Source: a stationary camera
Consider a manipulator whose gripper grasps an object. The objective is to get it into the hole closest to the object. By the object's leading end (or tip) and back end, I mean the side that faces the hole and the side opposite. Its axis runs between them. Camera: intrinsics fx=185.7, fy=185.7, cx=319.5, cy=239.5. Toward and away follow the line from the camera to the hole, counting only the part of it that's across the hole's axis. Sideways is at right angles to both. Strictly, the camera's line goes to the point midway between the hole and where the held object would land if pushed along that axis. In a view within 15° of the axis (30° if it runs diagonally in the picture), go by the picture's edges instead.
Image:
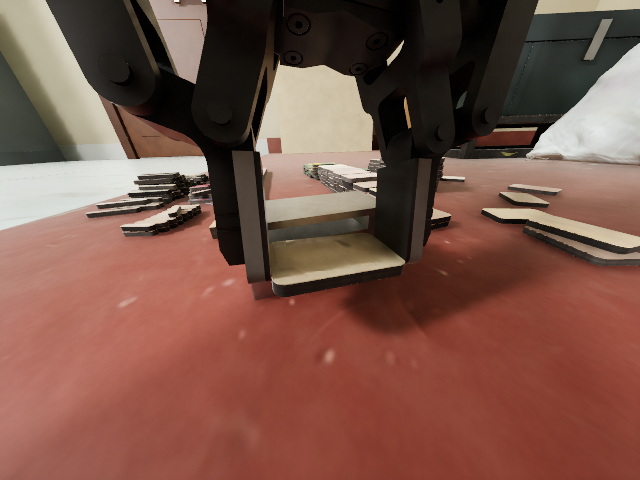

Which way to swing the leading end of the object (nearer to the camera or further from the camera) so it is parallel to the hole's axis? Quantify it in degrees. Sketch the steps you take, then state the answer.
Leading end at (321, 241)
20 mm back along its center line: (338, 265)
If it were straight, that would be at (338, 265)
The difference has a component of 0.3 px nearer to the camera
At about 2.09 px/mm, that's 0.3 / 2.09 = 0.1 mm
Its back end leans asin(0.1 / 20) = 0° that way
=> 0°
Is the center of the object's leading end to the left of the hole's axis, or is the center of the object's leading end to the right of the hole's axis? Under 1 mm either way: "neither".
left
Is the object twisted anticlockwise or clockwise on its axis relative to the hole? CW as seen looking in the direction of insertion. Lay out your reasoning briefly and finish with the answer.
Across its leading end, its midline runs from (269, 247) to (365, 236)
Matched to the hole, that would run from (270, 250) to (366, 233)
So it's rolled about 4° clockwise
=> clockwise
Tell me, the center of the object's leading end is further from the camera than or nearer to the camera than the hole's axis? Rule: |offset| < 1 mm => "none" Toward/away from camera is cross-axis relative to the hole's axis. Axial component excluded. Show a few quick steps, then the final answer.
Leading end at (321, 241), hole at (320, 230)
Gap along the axis ≈ 2.4 mm
Pushed straight in, it lands at (319, 239)
Its miss has a component of 7.3 px further from the camera
Scale that way ≈ 1.87 px/mm
Offset = 7.3 / 1.87 = 3.9 mm
=> further
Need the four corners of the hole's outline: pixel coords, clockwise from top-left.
(261, 231), (369, 215), (367, 228), (264, 246)
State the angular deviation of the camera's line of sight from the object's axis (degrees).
32
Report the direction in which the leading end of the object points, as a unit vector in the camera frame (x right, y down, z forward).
[-0.31, -0.43, 0.85]
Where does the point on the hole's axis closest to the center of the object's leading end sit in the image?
(321, 232)
